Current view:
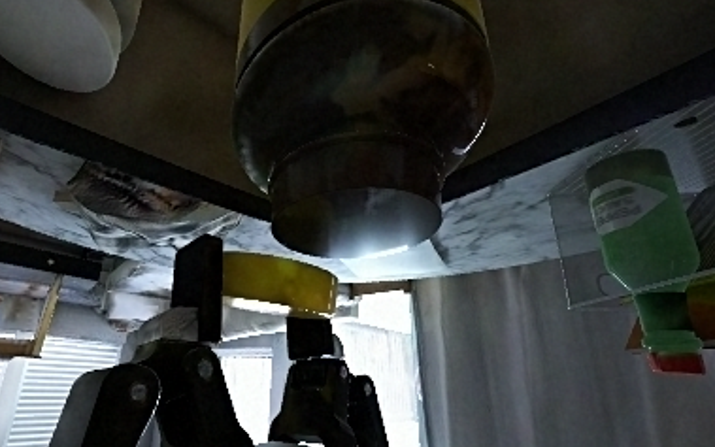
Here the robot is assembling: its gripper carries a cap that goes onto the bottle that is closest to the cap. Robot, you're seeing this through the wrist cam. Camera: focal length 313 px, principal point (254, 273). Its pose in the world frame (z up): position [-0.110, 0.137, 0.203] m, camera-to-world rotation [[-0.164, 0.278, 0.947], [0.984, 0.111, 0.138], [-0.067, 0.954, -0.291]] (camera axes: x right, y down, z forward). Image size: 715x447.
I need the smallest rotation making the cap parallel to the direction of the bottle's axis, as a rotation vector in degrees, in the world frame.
[-5, -7, 0]

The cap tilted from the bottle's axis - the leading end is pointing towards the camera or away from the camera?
towards

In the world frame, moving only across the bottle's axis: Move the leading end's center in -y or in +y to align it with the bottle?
+y

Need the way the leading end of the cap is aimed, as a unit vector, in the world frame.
[-0.12, 0.09, -0.99]

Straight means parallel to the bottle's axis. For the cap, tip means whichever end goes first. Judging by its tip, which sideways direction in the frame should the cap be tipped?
Left

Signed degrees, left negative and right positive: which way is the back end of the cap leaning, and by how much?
-6.7°

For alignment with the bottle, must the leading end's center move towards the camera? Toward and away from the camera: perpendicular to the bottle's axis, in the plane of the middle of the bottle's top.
yes

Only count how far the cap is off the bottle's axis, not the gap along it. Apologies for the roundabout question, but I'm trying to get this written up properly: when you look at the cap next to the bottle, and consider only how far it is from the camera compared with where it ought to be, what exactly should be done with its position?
Move it closer to the camera

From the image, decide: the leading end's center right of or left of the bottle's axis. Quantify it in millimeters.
28.8 mm left

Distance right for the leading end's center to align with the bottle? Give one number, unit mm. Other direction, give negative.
28.8
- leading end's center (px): (267, 271)
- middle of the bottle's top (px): (350, 232)
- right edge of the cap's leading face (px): (338, 281)
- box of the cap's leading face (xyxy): [198, 250, 338, 287]
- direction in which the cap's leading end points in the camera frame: [0.17, -0.97, 0.19]
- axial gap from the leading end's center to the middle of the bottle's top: 4.3 mm
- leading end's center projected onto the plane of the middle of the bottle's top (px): (268, 261)
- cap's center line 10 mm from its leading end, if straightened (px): (266, 295)
